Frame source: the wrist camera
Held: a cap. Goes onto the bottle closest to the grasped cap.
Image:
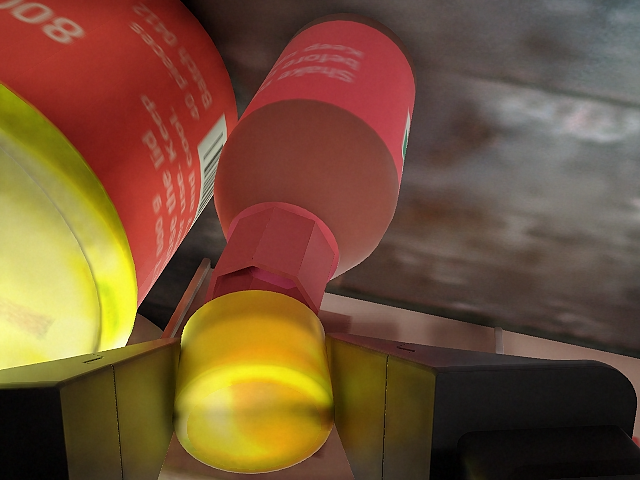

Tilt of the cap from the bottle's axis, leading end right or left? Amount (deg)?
14° left

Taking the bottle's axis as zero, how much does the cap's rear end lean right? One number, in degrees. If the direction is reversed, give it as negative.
14

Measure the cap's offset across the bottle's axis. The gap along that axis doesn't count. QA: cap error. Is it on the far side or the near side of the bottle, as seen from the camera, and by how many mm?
Far side, 5.3 mm

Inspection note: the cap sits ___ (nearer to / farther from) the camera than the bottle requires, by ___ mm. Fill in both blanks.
Farther from, 5.3 mm

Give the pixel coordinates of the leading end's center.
(254, 339)

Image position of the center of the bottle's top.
(260, 308)

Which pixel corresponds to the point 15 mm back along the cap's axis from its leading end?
(254, 386)

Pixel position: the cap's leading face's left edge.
(185, 326)

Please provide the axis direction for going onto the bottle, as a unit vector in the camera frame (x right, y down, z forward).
[0.18, -0.57, 0.80]

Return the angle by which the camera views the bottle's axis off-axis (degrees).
44

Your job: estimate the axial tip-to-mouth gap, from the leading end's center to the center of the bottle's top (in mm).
5.2

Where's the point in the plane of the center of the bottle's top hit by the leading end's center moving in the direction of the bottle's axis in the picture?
(259, 324)

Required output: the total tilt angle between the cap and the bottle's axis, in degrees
15
